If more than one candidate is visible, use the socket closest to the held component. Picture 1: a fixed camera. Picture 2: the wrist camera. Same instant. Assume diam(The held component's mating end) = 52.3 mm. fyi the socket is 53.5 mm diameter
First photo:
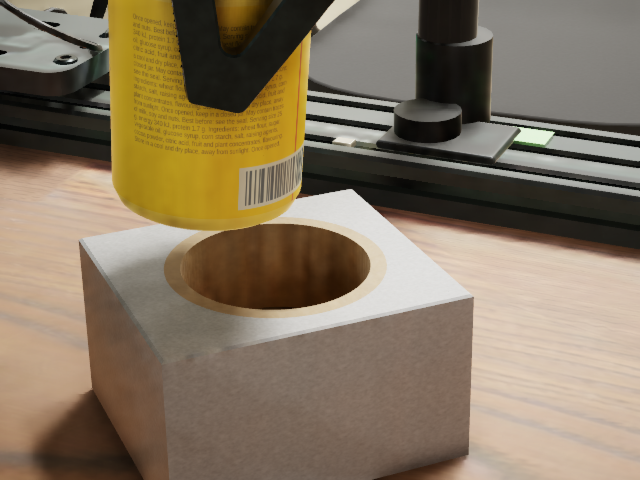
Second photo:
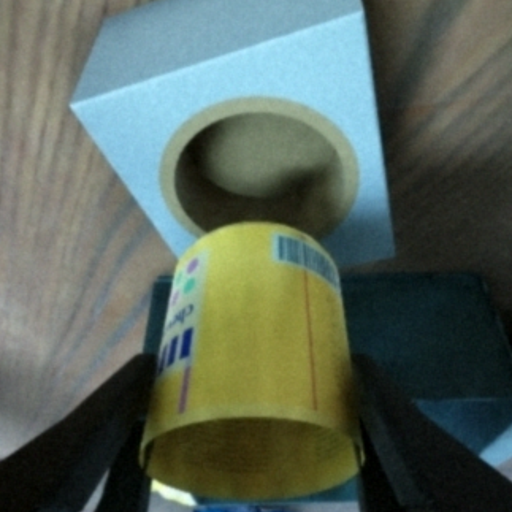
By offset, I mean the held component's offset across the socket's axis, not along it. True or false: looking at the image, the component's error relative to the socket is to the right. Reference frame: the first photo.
False
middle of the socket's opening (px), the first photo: (275, 264)
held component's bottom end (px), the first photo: (206, 198)
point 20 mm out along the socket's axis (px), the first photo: (273, 197)
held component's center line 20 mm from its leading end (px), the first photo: (208, 128)
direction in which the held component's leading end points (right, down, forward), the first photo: [-0.05, 0.91, 0.41]
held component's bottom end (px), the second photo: (257, 276)
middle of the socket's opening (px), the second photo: (260, 190)
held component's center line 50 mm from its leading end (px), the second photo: (254, 416)
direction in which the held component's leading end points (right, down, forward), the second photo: [-0.02, -0.80, 0.61]
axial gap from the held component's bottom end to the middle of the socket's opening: 20 mm
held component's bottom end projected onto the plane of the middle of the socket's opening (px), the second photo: (257, 231)
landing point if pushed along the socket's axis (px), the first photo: (210, 265)
